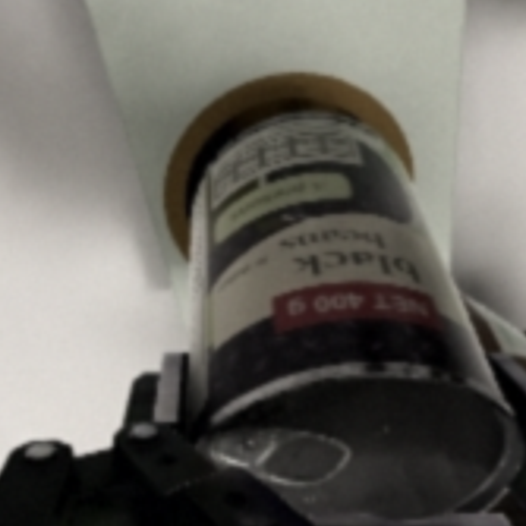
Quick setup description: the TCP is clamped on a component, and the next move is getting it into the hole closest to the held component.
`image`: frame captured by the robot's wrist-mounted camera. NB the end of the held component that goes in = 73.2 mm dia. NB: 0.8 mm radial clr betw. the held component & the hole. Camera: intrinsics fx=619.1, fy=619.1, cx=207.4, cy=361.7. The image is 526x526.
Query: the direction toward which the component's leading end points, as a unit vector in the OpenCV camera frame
[-0.01, -0.73, 0.68]
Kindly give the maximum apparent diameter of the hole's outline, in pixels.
209 px
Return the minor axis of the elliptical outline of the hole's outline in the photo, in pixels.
184 px
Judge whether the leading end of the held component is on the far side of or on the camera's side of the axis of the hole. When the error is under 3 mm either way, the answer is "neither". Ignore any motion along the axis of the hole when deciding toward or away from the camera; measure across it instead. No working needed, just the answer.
camera's side
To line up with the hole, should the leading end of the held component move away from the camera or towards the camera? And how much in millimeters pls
away, 4 mm
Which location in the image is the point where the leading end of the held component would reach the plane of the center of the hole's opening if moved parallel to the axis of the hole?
(294, 191)
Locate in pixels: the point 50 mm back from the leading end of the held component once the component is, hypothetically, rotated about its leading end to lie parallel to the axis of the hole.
(314, 301)
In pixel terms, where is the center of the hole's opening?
(287, 202)
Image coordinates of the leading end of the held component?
(298, 213)
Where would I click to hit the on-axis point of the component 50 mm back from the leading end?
(316, 312)
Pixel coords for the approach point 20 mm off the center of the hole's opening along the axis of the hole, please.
(291, 230)
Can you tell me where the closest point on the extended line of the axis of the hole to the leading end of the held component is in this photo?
(290, 225)
